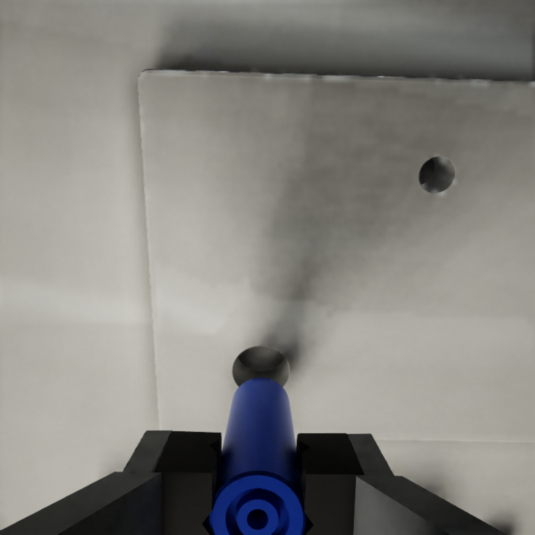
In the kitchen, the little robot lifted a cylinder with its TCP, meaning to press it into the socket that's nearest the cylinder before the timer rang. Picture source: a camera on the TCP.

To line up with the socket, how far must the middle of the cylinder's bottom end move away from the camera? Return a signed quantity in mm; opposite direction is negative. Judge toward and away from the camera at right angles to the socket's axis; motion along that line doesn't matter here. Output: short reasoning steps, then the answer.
Leading end at (260, 405), socket at (261, 371)
Gap along the axis ≈ 10.0 mm
Pushed straight in, it lands at (260, 384)
Its miss has a component of 13.1 px farther from the camera
Scale that way ≈ 2.91 px/mm
Offset = 13.1 / 2.91 = 4.5 mm
So: -4.5
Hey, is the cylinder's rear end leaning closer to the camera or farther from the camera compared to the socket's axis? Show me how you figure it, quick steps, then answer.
If it were straight, the cylinder would be seen about 36° from end-on
It's seen about 21° from end-on
Its rear end leans 36 - 21 = 15° closer to the camera, so its leading end points farther from the camera
So: Closer
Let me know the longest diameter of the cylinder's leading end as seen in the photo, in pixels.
58 px
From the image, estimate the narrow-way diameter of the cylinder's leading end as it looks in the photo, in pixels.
56 px
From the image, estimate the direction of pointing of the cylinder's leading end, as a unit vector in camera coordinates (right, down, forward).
[-0.01, -0.07, 1.00]
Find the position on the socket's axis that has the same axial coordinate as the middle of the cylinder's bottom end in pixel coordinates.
(260, 391)
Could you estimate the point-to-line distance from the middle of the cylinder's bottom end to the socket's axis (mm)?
4.5 mm
